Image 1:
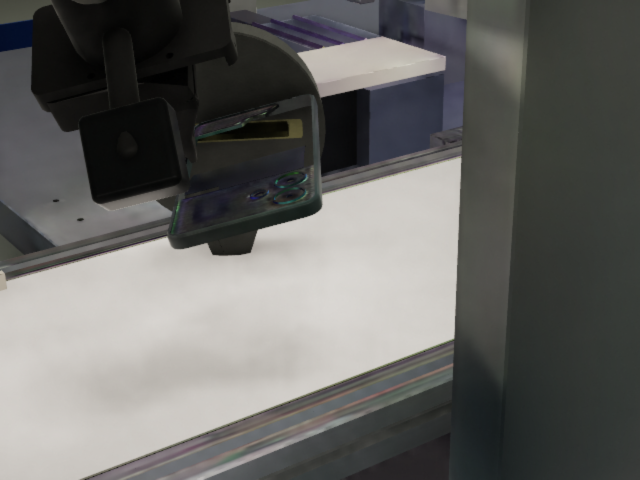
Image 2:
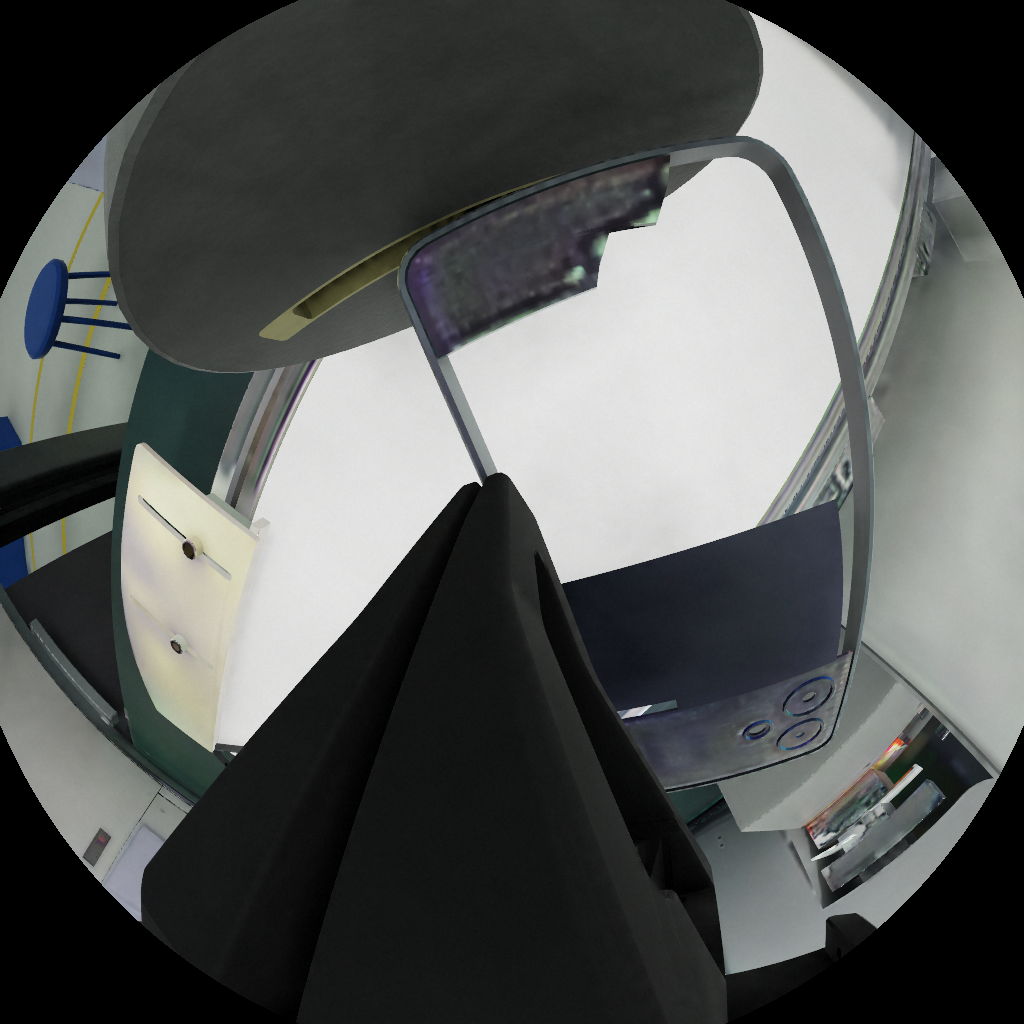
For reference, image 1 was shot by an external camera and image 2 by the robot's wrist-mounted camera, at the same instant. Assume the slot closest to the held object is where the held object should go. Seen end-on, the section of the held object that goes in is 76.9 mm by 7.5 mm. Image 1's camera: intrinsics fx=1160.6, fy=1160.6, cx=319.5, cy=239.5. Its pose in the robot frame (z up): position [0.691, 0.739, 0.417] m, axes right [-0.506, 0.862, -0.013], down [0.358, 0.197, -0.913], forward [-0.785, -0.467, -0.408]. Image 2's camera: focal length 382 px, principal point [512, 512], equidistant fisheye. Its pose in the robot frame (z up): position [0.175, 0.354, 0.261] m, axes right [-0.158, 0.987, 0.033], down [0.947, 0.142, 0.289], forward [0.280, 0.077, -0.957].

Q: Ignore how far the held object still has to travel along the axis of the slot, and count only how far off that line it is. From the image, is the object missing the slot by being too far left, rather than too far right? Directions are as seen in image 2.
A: No

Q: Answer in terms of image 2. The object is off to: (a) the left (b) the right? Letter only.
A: b

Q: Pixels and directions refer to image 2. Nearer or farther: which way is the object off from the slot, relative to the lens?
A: Nearer

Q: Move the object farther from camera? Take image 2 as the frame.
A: Yes

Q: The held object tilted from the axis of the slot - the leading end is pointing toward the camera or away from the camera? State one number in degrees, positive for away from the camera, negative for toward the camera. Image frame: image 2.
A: 1

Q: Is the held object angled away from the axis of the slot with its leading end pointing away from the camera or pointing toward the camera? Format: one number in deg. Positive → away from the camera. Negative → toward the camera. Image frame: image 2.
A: 1

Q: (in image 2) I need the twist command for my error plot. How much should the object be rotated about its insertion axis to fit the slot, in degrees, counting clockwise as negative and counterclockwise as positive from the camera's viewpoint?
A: -14°

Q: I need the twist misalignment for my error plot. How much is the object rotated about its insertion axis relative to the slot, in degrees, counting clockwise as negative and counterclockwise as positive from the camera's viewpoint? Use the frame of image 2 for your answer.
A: 14°

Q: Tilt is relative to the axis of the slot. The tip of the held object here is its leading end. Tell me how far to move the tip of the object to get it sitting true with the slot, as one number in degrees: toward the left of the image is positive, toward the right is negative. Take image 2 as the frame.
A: 3°

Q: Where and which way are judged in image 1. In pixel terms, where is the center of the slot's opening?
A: [224, 131]

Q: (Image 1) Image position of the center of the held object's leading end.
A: [254, 113]

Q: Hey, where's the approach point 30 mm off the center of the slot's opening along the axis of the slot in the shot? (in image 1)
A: [223, 148]

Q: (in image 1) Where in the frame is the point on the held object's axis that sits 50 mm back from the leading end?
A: [251, 139]

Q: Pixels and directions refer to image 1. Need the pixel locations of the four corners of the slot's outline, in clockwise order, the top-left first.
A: [158, 127], [288, 120], [288, 136], [159, 142]

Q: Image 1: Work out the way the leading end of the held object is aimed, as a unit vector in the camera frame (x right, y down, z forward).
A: [-0.02, -0.40, 0.92]

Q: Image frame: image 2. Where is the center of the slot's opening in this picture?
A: [471, 219]

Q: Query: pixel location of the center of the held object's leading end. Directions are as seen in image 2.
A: [581, 173]

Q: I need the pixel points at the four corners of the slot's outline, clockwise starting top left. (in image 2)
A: [288, 311], [650, 156], [635, 178], [311, 319]

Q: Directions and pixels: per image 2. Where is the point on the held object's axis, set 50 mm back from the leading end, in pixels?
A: [690, 433]

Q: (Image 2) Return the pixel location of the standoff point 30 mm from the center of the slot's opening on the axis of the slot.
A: [539, 345]

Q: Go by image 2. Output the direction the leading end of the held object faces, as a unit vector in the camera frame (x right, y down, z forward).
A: [-0.38, -0.88, -0.27]

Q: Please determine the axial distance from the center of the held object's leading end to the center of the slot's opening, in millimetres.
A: 4.4 mm

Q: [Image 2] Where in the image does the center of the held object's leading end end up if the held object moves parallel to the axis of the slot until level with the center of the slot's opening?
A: [569, 155]

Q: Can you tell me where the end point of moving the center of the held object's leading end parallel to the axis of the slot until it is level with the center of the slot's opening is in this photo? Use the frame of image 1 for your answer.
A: [254, 111]

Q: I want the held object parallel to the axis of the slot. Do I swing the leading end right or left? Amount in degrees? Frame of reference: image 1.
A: left, 3°
